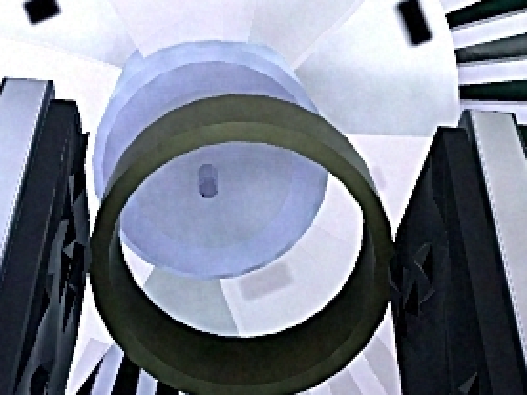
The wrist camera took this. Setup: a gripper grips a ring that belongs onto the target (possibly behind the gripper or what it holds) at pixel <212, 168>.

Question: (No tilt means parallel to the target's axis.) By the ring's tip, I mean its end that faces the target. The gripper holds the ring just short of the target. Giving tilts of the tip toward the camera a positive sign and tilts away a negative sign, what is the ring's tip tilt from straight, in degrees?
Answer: +6.3°
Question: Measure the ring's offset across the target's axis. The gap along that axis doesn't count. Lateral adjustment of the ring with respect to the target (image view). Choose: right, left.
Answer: Left
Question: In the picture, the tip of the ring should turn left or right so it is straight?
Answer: left
